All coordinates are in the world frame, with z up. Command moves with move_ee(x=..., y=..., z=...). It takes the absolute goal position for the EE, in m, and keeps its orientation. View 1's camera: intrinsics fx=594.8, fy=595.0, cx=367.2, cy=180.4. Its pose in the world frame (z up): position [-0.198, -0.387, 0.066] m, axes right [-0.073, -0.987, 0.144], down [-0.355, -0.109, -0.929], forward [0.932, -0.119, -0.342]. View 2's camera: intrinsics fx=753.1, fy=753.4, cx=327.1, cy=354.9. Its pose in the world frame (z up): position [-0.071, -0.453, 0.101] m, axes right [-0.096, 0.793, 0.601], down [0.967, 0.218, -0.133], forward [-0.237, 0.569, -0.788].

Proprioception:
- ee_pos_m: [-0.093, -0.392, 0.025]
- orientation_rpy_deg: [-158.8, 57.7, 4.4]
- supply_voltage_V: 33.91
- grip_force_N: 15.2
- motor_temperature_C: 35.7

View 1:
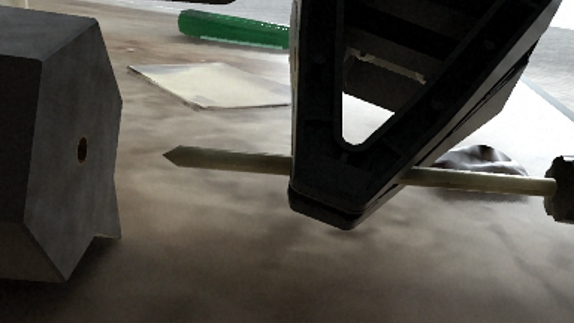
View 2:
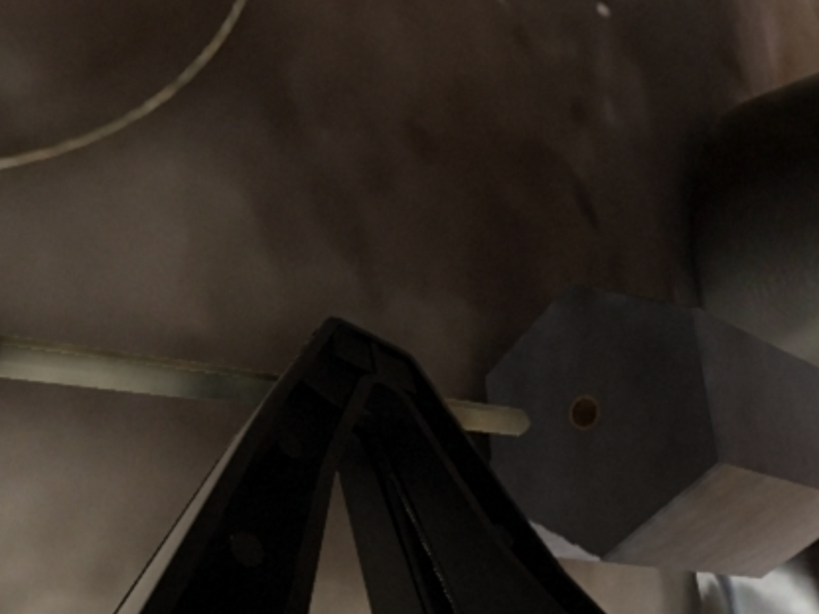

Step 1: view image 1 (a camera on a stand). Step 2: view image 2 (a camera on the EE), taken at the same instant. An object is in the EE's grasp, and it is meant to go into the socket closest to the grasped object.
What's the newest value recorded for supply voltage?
33.91 V
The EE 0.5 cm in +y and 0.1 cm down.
move_ee(x=-0.093, y=-0.387, z=0.024)
